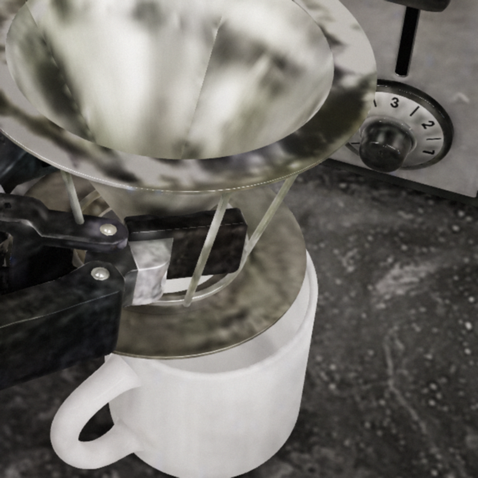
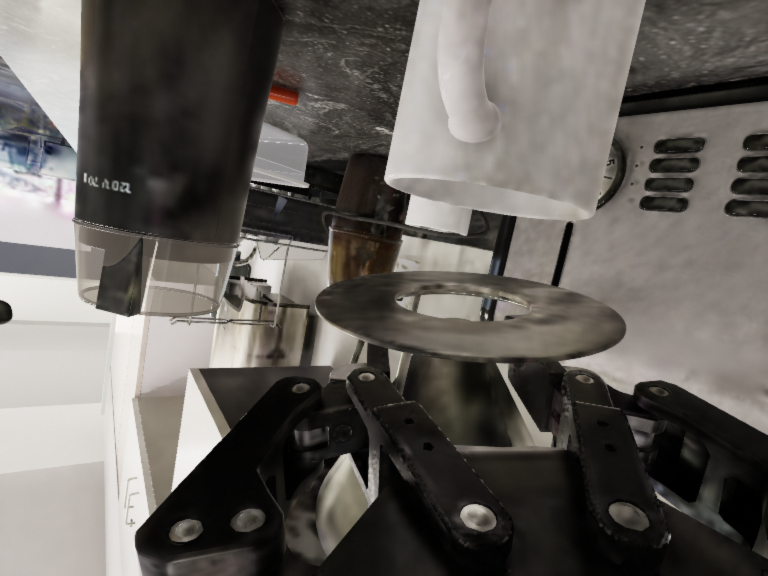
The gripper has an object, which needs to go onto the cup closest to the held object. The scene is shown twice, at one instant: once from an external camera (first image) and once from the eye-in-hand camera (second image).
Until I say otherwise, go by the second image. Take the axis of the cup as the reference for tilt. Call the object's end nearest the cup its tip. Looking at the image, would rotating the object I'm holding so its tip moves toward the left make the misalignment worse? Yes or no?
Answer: Yes
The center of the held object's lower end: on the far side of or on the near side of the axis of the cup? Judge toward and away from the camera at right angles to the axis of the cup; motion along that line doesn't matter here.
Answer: near side
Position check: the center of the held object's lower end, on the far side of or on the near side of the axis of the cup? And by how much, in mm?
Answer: near side, 20.9 mm
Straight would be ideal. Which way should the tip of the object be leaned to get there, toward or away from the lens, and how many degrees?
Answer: Away from the lens, 9°
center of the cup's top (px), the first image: (208, 283)
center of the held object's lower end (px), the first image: (156, 247)
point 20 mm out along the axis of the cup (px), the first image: (209, 251)
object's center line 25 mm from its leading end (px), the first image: (161, 191)
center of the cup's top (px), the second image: (483, 200)
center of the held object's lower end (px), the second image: (461, 299)
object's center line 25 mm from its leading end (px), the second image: (456, 366)
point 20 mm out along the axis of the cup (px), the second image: (472, 252)
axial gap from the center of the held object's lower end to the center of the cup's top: 36.9 mm
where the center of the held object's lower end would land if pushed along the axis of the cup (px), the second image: (484, 193)
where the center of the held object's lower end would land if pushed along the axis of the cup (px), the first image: (157, 307)
